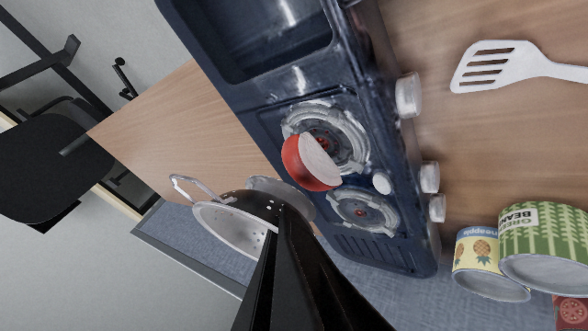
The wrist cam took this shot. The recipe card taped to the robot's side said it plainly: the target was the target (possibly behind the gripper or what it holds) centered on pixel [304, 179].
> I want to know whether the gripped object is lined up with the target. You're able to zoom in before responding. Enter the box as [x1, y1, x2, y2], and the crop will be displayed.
[210, 130, 360, 280]
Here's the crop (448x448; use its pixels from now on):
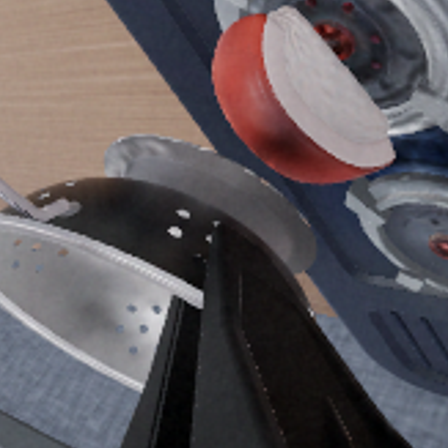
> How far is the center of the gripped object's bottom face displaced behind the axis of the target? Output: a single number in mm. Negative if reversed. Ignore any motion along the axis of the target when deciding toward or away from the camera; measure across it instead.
2.4
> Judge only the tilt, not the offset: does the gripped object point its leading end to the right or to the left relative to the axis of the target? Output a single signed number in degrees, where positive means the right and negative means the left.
-4
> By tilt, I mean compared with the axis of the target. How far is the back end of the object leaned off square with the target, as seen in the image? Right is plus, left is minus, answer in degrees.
4°
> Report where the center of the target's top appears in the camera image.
x=280, y=149
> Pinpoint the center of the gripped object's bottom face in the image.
x=208, y=209
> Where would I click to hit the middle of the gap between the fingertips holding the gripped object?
x=228, y=250
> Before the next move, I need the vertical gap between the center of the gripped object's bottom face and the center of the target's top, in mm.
25.4
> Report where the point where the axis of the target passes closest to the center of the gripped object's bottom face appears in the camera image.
x=237, y=222
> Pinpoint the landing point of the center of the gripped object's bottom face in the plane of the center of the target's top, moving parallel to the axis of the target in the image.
x=253, y=137
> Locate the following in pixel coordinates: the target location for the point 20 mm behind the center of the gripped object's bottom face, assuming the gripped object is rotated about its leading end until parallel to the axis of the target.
x=167, y=273
